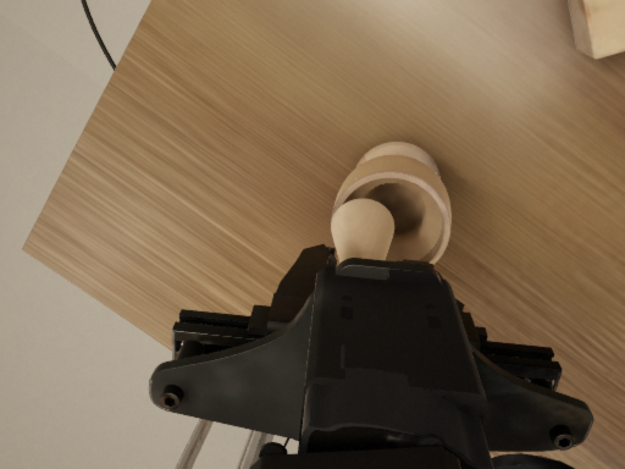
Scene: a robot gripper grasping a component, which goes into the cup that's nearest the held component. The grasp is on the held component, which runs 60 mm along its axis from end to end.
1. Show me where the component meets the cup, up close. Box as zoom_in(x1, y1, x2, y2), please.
zoom_in(190, 80, 440, 330)
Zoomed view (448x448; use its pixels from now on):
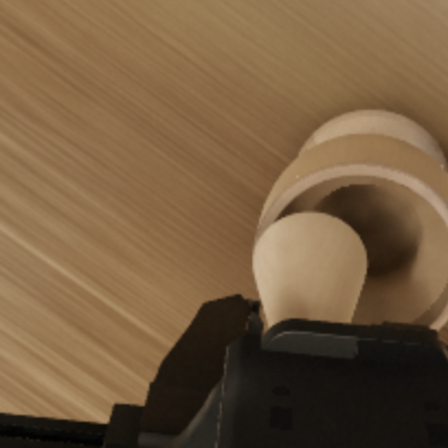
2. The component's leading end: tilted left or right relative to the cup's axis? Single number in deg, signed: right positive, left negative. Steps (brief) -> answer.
Leading end at (309, 263)
20 mm back along its center line: (308, 307)
If it were straight, that would be at (301, 300)
The difference has a component of 9.0 px right
At about 4.94 px/mm, that's 9.0 / 4.94 = 1.8 mm
Its rear end leans asin(1.8 / 20) = 5° that way, so its leading end points left
Answer: -5
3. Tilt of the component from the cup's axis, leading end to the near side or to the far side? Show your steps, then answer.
If it were straight, the component would be seen about 23° from end-on
It's seen about 27° from end-on
Its rear end leans 27 - 23 = 4° to the far side, so its leading end points to the near side
Answer: near side
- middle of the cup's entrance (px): (358, 266)
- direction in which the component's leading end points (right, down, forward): [0.08, -0.47, 0.88]
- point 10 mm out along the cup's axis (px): (356, 284)
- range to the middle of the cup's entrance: 23.9 cm
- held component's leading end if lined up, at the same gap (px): (357, 272)
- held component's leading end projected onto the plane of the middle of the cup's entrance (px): (311, 257)
